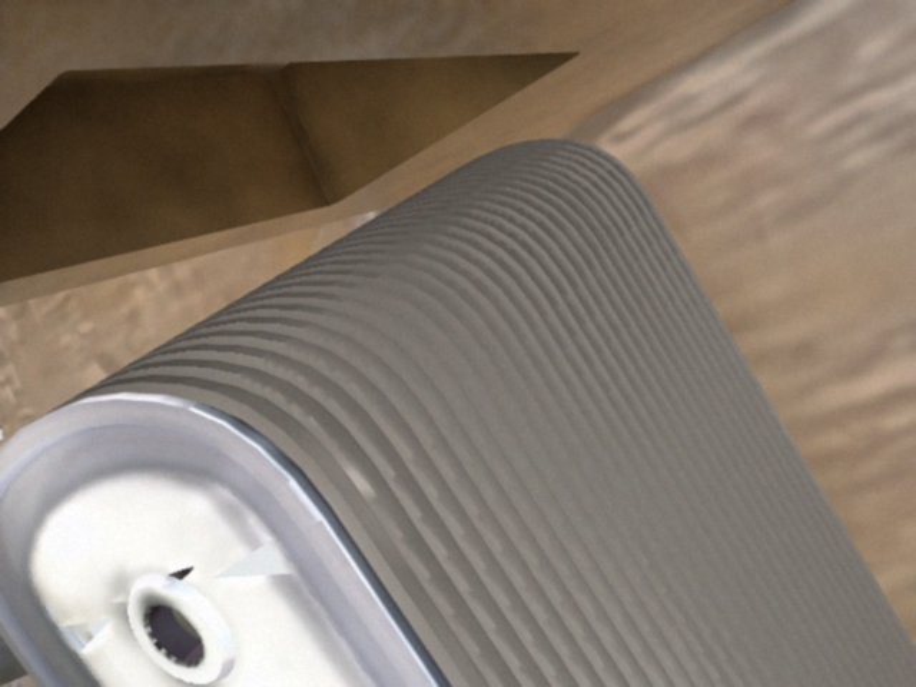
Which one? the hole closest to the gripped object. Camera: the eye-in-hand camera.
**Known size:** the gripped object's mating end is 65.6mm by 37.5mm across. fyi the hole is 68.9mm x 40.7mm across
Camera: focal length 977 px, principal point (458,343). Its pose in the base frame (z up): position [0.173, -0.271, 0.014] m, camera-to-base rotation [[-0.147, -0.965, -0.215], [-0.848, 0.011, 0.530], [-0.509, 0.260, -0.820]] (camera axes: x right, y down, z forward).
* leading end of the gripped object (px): (304,259)
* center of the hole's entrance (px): (258,166)
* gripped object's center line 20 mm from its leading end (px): (421,439)
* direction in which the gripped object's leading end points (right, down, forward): [-0.53, -0.84, -0.13]
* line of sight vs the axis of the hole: 77.4°
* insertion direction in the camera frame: [-0.42, -0.91, -0.02]
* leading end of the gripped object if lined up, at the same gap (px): (303,263)
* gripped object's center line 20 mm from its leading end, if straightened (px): (397,456)
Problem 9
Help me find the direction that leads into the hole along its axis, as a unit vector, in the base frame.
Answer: [0.94, 0.34, 0.00]
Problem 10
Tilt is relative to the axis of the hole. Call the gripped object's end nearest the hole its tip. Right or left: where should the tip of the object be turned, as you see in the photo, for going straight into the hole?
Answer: right
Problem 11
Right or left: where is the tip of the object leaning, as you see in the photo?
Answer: left
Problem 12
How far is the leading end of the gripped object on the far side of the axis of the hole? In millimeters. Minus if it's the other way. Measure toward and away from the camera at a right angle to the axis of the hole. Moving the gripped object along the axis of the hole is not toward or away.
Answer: -2.8
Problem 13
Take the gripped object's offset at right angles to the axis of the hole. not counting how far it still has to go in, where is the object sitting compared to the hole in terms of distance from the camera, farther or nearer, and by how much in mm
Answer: nearer, 2.8 mm
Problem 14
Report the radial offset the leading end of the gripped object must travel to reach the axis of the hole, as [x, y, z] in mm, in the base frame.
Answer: [-0.7, 1.9, -2.0]
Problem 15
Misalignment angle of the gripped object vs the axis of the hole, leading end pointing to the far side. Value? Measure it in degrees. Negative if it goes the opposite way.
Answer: -5.5
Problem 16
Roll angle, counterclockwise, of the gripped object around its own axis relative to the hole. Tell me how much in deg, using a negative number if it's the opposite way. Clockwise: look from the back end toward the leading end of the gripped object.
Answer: +0.6
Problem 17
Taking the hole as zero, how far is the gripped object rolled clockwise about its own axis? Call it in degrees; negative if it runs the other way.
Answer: -0.6
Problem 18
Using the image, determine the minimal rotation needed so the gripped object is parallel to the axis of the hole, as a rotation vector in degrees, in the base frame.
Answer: [-3, 9, -2]
